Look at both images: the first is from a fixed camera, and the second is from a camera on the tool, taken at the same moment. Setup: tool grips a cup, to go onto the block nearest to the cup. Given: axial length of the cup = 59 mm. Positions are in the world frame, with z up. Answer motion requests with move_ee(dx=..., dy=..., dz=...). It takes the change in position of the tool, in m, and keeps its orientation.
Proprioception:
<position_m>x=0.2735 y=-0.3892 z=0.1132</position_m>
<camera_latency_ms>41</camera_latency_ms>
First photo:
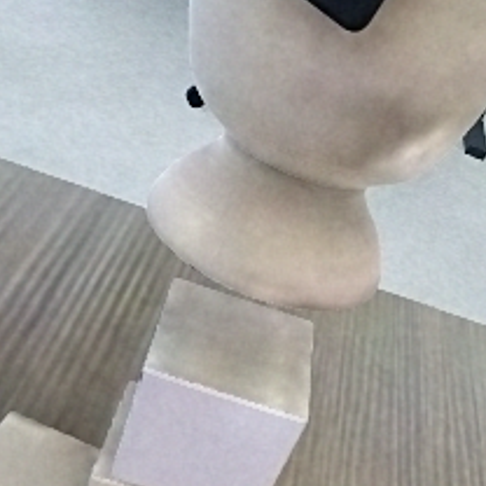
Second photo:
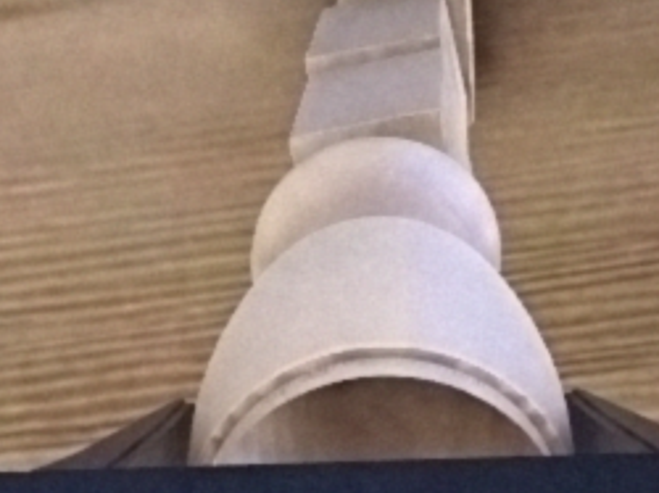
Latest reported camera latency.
41 ms
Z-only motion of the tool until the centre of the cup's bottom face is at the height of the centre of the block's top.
move_ee(dx=0.0000, dy=0.0000, dz=-0.0207)
